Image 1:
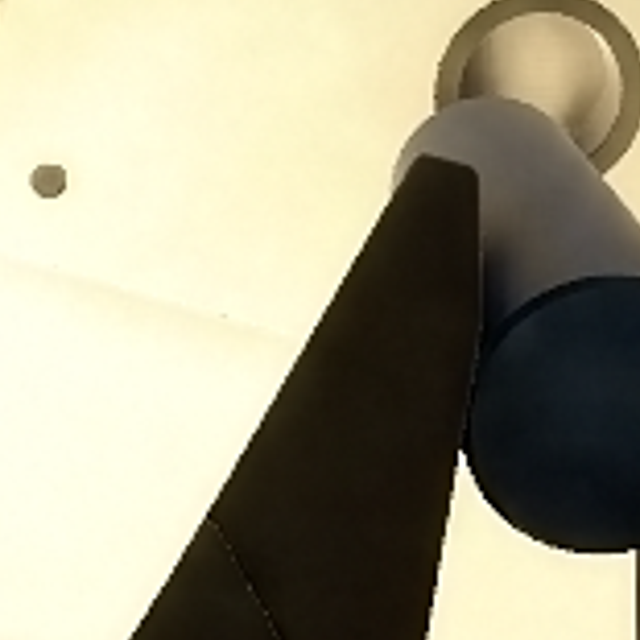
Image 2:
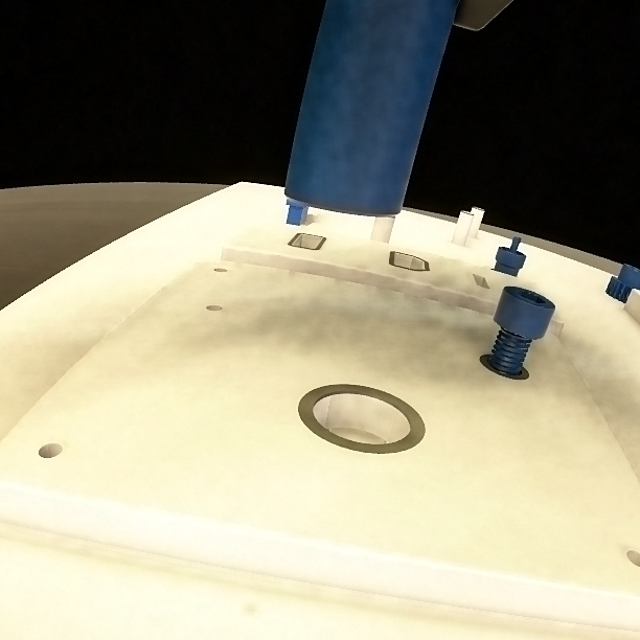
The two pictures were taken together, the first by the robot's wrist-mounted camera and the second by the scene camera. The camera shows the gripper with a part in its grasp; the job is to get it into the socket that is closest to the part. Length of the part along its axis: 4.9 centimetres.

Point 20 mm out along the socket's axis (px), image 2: (389, 307)
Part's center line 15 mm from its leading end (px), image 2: (365, 100)
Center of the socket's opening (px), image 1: (541, 94)
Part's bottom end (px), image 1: (486, 190)
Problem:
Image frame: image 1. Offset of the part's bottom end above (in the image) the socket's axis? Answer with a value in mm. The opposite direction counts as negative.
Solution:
-0.6
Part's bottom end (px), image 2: (342, 204)
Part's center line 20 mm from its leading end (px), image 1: (524, 262)
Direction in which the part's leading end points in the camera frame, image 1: [-0.07, -0.20, 0.98]
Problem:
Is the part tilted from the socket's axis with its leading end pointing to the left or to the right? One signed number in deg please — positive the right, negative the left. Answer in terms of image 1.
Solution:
+1
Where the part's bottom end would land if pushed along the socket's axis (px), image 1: (436, 101)
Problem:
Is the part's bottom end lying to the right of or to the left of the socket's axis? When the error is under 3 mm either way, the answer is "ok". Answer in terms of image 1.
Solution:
Left
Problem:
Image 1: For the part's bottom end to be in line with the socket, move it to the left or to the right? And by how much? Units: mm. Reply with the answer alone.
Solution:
10.9 mm right
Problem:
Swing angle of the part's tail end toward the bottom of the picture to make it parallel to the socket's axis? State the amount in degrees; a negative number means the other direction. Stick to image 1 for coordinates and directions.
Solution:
0
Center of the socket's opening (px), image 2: (362, 415)
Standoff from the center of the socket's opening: 35.1 mm
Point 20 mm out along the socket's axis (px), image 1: (580, 139)
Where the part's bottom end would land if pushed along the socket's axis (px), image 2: (300, 416)
